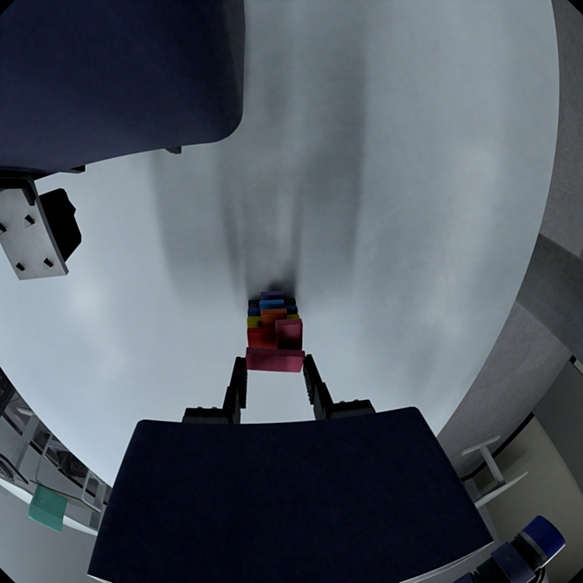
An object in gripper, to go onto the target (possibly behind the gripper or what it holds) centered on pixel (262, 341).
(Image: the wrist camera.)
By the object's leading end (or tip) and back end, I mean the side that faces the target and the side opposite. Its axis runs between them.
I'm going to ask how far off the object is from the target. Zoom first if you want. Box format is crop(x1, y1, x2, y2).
crop(230, 310, 330, 410)
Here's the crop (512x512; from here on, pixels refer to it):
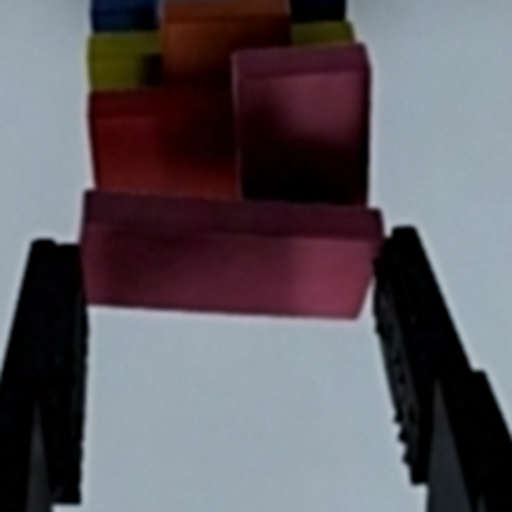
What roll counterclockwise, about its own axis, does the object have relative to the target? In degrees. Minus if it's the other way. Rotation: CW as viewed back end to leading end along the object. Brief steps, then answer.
Across its leading end, its midline runs from (78, 229) to (368, 247)
Matched to the target, that would run from (78, 244) to (371, 232)
So it's rolled about 9° clockwise
So: -9
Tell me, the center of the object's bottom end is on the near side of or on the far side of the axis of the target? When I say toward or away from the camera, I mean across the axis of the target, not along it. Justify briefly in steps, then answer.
Leading end at (225, 240), target at (164, 162)
Gap along the axis ≈ 15.1 mm
Pushed straight on, it lands at (219, 171)
Its miss has a component of 12.6 px to the far side
Scale that way ≈ 4.88 px/mm
Offset = 12.6 / 4.88 = 2.6 mm
So: far side
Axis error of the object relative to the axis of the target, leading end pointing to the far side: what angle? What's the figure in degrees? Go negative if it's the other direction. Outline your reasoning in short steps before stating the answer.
Leading end at (225, 240)
10 mm back along its center line: (228, 294)
If it were straight, that would be at (229, 289)
The difference has a component of 5.3 px to the far side
At about 4.85 px/mm, that's 5.3 / 4.85 = 1.1 mm
Its back end leans asin(1.1 / 10) = 6° that way, so its leading end points to the near side
So: -6
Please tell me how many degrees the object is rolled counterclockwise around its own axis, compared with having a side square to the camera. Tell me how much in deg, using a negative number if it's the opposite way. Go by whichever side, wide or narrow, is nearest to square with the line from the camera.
-11
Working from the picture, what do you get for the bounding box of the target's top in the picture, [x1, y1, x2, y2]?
[84, 108, 240, 213]
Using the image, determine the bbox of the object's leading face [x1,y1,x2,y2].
[73, 184, 382, 287]
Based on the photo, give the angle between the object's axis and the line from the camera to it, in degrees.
51°
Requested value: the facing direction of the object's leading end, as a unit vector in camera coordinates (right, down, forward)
[-0.09, -0.60, 0.79]
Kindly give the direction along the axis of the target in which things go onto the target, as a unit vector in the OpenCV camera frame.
[-0.11, -0.51, 0.85]
